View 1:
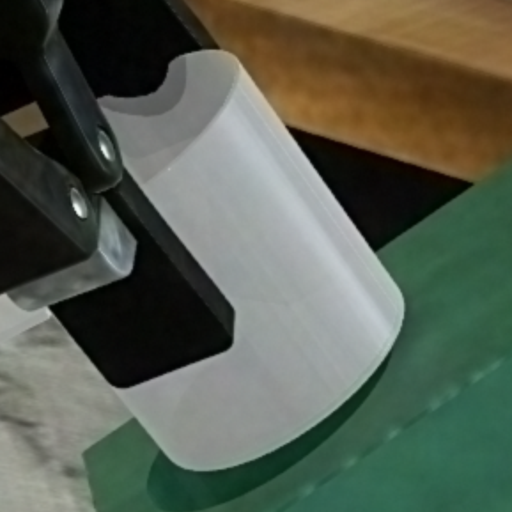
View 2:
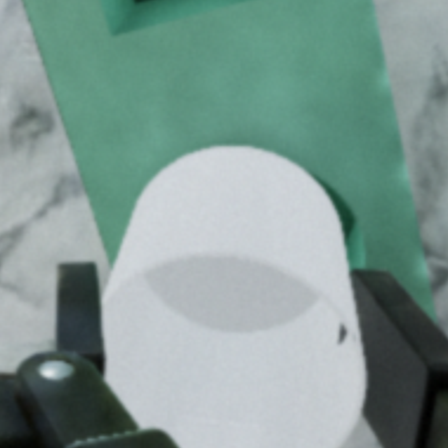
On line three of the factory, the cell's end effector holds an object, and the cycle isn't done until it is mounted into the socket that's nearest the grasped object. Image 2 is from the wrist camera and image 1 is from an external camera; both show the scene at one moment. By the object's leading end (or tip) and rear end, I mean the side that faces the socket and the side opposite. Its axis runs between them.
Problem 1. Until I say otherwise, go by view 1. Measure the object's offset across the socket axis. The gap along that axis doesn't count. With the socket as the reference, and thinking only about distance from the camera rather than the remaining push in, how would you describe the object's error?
Further from the camera than the target
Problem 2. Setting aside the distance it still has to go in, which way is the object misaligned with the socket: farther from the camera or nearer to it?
Farther
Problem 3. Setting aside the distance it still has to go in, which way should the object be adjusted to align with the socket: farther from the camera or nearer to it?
Nearer
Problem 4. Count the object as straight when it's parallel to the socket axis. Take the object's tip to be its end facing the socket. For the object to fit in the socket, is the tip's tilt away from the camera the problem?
Yes
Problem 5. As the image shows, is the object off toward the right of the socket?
Yes
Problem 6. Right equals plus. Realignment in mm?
-6 mm
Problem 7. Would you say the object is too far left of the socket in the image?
No
